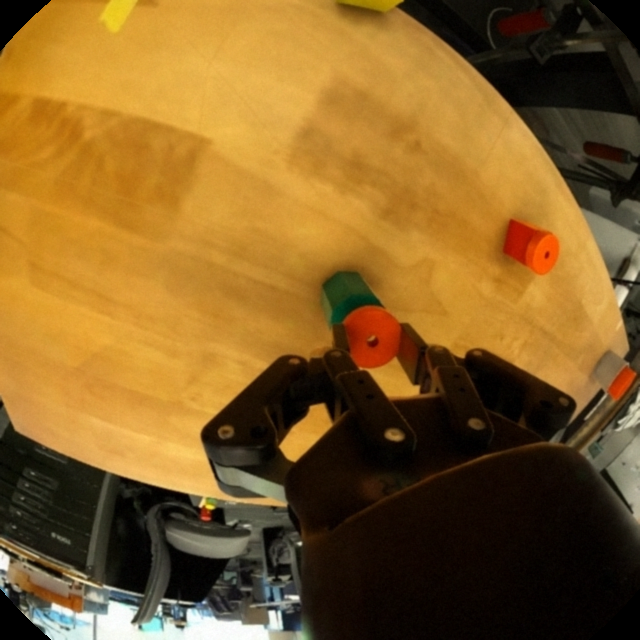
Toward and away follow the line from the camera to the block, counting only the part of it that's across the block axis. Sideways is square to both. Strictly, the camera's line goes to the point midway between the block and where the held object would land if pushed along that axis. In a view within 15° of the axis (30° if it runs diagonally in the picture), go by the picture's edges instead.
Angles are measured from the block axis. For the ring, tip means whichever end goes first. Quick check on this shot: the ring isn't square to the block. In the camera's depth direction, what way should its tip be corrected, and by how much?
Toward the camera, 15.8°
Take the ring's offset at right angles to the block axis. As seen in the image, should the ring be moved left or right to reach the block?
Left
